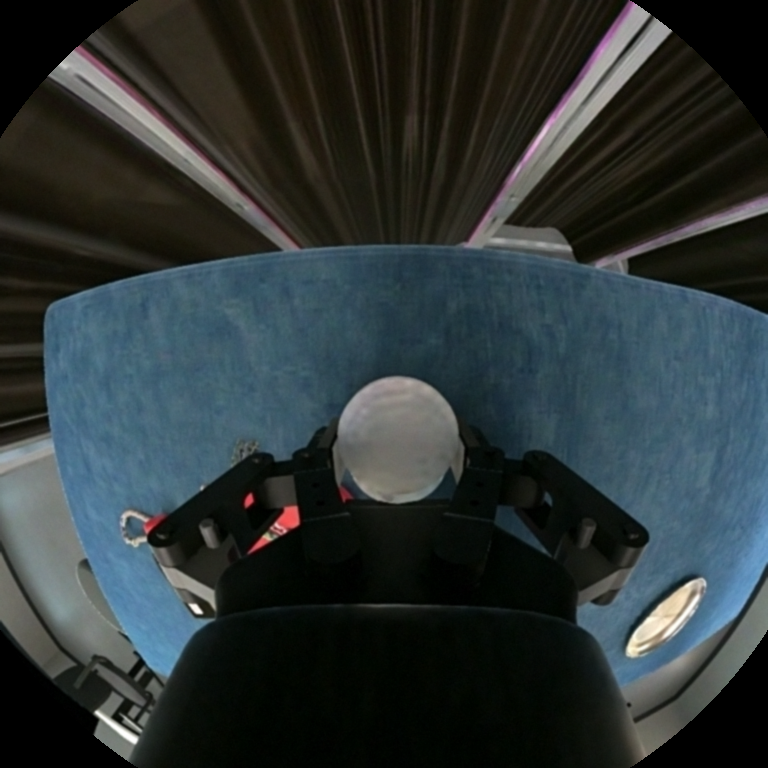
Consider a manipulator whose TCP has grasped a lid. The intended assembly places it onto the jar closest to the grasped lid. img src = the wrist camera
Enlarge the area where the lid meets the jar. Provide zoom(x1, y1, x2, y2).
zoom(240, 340, 480, 580)
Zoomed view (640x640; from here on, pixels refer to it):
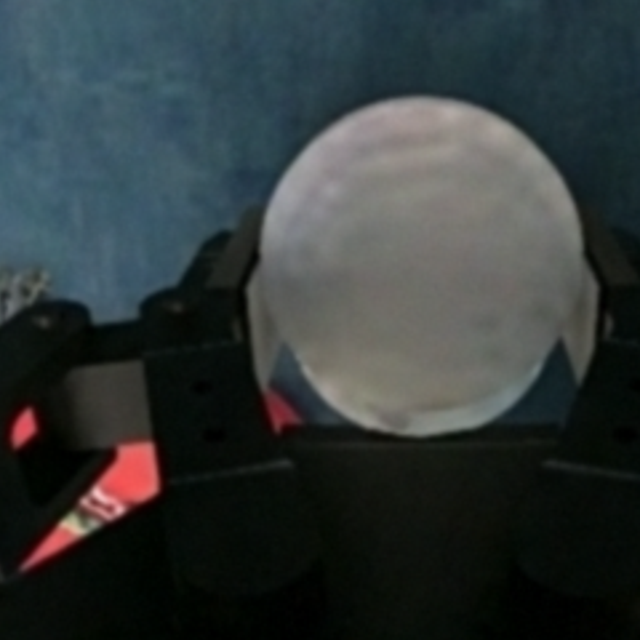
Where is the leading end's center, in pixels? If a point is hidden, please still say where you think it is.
(421, 249)
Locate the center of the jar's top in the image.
(421, 321)
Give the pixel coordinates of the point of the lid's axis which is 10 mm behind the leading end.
(421, 266)
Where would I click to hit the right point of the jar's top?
(555, 320)
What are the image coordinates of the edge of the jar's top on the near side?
(422, 189)
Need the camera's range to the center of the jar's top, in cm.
15.2 cm
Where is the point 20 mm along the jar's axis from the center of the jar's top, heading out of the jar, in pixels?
(420, 365)
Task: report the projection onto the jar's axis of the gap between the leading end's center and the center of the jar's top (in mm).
5.0 mm
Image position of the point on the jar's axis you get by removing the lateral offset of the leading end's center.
(421, 331)
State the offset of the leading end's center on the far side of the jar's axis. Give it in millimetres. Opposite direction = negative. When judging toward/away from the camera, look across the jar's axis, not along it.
-14.9
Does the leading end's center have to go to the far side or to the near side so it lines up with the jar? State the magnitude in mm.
Far side, 14.9 mm
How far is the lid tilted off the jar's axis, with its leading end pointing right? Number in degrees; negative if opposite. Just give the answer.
-0.1
